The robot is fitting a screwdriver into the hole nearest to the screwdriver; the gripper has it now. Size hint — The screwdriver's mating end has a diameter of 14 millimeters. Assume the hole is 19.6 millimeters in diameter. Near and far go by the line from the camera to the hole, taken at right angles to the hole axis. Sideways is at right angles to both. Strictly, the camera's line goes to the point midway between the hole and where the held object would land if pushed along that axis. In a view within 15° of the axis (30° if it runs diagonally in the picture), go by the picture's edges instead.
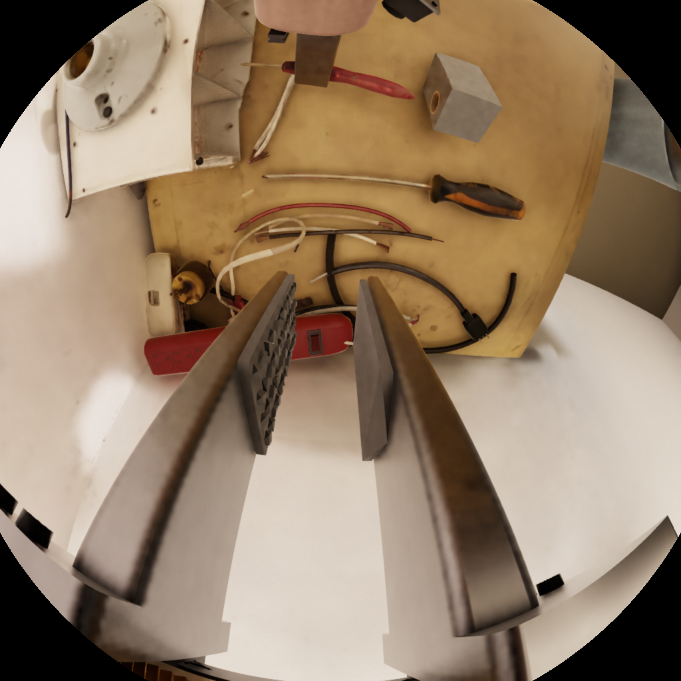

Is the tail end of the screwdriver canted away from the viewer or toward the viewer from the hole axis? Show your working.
If it were straight, the screwdriver would be seen about 78° from end-on
It's seen about 74° from end-on
Its tail end leans 78 - 74 = 4° toward the viewer, so its leading end points away from the viewer
Final answer: Toward
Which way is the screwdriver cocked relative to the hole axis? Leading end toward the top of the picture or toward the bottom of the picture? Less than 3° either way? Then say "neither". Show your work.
Leading end at (413, 97)
50 mm back along its center line: (355, 79)
If it were straight, that would be at (353, 87)
The difference has a component of 8.9 px toward the top of the picture
At about 1.08 px/mm, that's 8.9 / 1.08 = 8.2 mm
Its tail end leans asin(8.2 / 50) = 9° that way, so its leading end points toward the bottom of the picture
Final answer: Down
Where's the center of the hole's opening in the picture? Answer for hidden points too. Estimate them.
(434, 102)
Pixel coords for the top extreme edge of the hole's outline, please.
(436, 92)
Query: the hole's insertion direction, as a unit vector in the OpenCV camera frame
[1.00, 0.07, 0.05]
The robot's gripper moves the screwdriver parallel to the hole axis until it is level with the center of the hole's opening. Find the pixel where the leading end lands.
(434, 102)
